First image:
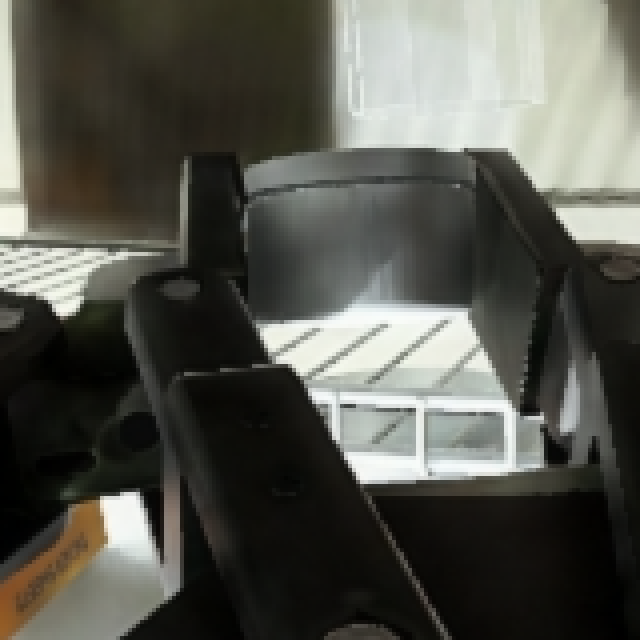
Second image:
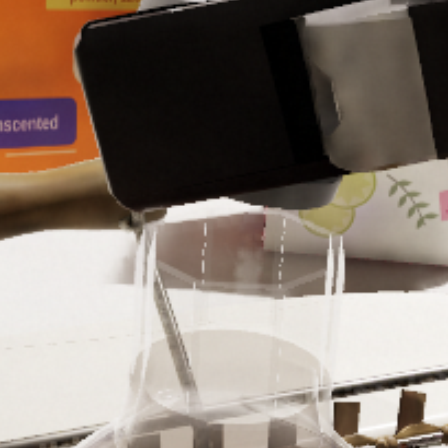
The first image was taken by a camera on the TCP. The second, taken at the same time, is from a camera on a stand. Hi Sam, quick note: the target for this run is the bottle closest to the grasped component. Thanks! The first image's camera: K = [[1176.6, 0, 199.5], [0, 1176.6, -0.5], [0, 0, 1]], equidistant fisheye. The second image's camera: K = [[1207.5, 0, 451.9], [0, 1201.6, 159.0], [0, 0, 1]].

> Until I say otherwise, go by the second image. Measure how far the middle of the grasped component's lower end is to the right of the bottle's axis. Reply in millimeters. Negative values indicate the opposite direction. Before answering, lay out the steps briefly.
Leading end at (219, 155), bottle at (242, 245)
Gap along the axis ≈ 7.4 mm
Pushed straight on, it lands at (215, 208)
Its miss has a component of 28.6 px left
Scale that way ≈ 7.94 px/mm
Offset = 28.6 / 7.94 = 3.6 mm
Answer: -3.6
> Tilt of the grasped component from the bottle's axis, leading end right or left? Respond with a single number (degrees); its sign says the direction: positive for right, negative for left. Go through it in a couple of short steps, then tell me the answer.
Leading end at (219, 155)
10 mm back along its center line: (245, 86)
If it were straight, that would be at (224, 82)
The difference has a component of 21.1 px right
At about 7.93 px/mm, that's 21.1 / 7.93 = 2.7 mm
Its back end leans asin(2.7 / 10) = 16° that way, so its leading end points left
Answer: -16
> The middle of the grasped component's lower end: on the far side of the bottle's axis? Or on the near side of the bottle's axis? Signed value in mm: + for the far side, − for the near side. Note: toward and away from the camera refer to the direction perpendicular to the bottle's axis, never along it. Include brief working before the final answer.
The second image: leading end at (219, 155), bottle at (242, 245)
The first image: leading end at (358, 167), bottle at (446, 108)
Let g be the gap along the axis, d the offset away from the second image's camera, and s the offset to the right in the second image
s ≈ -3.6 mm
In the second image it looks 11.5 mm out along the axis: 0.92 g + 0.39 d + 0.01 s = 11.5
In the first image it looks -12.2 mm across the axis (right is positive): -1.0 d + 0.1 s = -12.2
Solving: g = 7.5 mm, d = 11.8 mm
Answer: 11.8
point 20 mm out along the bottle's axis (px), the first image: (453, 258)
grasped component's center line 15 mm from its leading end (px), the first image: (364, 279)
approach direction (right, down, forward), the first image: [-0.07, -1.00, 0.04]
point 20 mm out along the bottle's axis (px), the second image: (253, 90)
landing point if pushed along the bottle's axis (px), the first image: (355, 112)
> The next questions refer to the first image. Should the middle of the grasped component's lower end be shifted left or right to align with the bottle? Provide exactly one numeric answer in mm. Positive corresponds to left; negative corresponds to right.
-12.1
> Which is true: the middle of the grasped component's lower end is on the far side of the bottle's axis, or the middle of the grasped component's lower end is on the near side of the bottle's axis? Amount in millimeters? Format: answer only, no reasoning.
2.9 mm to the far side
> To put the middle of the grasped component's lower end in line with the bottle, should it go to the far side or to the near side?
near side
